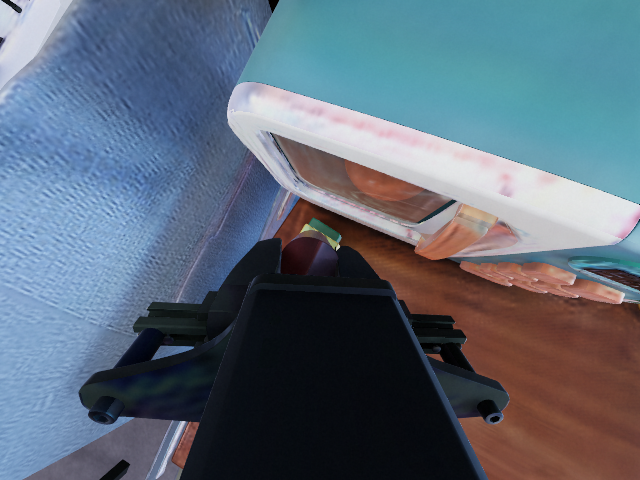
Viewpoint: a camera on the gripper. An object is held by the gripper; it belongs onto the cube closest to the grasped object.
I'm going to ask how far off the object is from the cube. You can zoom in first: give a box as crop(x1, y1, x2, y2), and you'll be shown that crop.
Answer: crop(240, 170, 390, 320)
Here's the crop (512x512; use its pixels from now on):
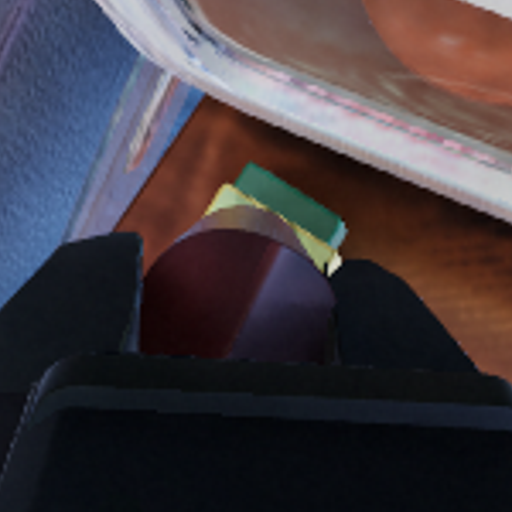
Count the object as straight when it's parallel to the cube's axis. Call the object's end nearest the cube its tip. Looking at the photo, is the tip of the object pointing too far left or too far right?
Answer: It's pointing too far left.
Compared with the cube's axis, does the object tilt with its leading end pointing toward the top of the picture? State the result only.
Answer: yes
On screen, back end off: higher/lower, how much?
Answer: Lower, 10°
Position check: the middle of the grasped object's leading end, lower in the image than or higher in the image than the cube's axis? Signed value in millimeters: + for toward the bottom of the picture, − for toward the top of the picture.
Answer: -0.3
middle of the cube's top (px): (245, 272)
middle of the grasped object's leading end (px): (242, 269)
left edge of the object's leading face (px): (177, 270)
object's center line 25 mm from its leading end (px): (239, 285)
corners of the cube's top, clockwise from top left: (224, 179), (340, 251), (267, 367), (153, 292)
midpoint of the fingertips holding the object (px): (233, 318)
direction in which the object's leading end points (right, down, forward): [-0.02, -0.08, 1.00]
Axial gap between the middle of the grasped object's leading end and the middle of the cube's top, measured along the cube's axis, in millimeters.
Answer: Can't tell exactly when looking along the axis: about 0 to 16 mm. A side view would settle it.
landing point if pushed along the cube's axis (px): (246, 270)
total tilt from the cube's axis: 13°
